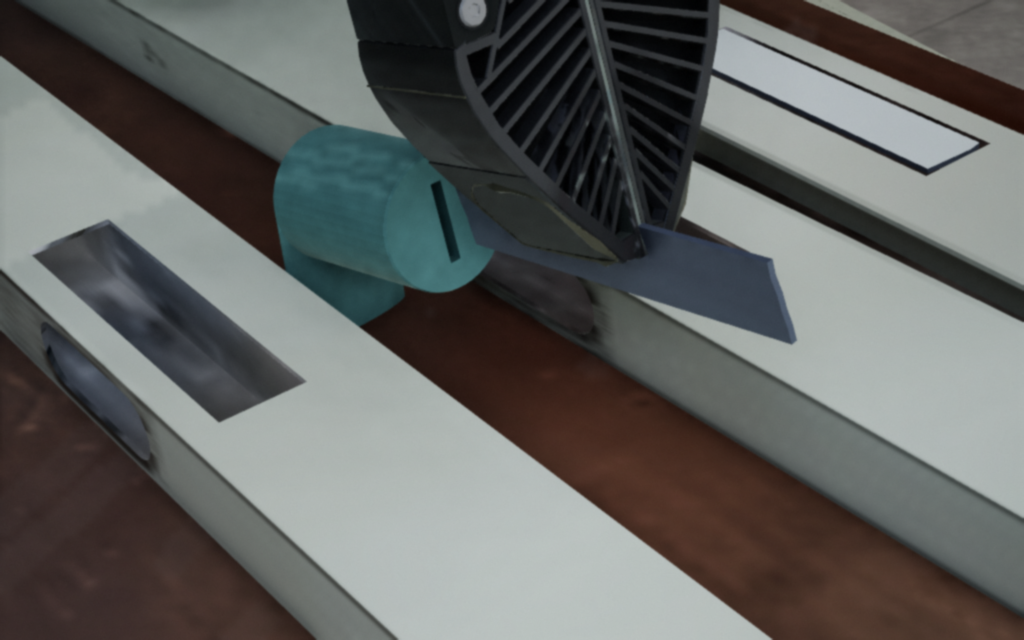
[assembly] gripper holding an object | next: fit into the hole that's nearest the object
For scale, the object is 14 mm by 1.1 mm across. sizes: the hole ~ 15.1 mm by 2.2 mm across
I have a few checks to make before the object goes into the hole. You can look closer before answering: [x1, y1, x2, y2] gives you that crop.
[290, 60, 540, 310]
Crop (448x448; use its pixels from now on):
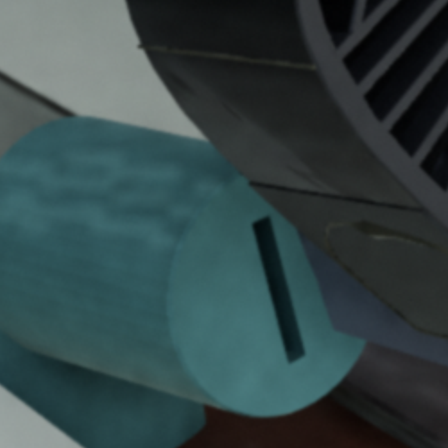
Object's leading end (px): (314, 264)
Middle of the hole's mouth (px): (279, 290)
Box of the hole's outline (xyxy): [251, 215, 305, 364]
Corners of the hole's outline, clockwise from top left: (251, 223), (269, 215), (305, 355), (288, 364)
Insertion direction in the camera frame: [-0.61, -0.19, 0.77]
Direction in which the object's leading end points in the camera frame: [-0.61, -0.22, 0.76]
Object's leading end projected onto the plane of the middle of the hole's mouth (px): (230, 243)
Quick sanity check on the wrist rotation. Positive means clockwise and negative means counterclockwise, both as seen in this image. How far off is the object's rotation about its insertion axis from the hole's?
-8°
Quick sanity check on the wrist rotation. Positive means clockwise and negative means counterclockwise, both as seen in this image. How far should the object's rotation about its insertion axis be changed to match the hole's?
8°
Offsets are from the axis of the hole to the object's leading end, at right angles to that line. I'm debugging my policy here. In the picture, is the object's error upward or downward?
Upward
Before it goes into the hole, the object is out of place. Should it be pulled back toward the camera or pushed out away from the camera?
Pushed out
